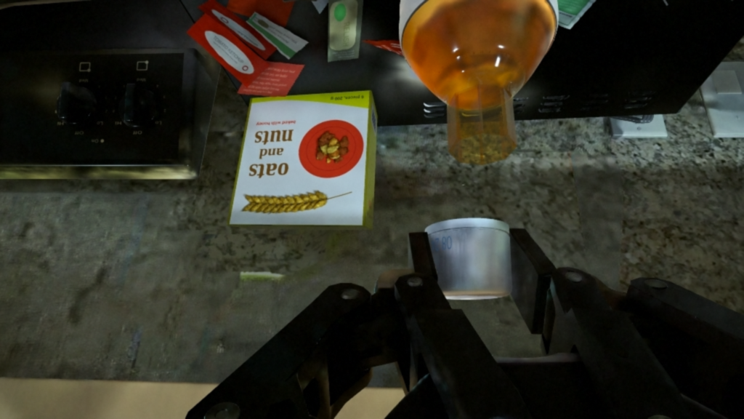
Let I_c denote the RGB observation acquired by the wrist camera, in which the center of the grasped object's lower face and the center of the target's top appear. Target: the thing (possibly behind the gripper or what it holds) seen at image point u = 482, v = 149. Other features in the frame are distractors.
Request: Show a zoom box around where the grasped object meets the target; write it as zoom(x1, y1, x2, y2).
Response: zoom(330, 80, 590, 340)
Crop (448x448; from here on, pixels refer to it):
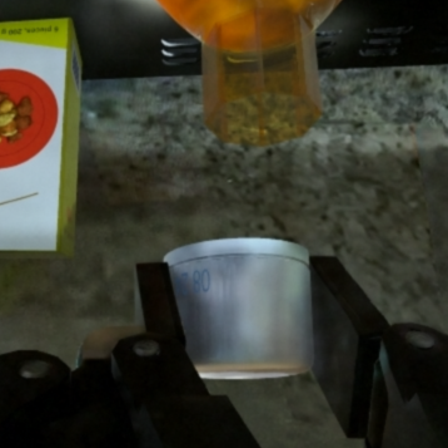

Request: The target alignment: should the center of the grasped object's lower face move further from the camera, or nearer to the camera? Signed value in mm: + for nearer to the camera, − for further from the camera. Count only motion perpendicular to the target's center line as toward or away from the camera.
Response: 5.7

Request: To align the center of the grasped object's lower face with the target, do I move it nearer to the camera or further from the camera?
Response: Nearer

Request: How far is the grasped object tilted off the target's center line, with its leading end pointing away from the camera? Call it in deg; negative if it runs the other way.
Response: -6

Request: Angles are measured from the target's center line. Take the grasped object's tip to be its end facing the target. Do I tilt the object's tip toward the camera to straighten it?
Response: No.

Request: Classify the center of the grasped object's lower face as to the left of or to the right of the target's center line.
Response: Left
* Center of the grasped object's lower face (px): (234, 257)
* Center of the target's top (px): (262, 119)
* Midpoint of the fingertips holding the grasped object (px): (228, 301)
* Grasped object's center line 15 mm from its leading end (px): (238, 326)
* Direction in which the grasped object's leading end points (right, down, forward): [0.01, -0.95, 0.30]
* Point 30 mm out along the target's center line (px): (272, 245)
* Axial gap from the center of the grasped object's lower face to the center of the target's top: 30.1 mm
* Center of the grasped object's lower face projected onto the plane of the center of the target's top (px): (227, 136)
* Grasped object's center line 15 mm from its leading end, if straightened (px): (238, 325)
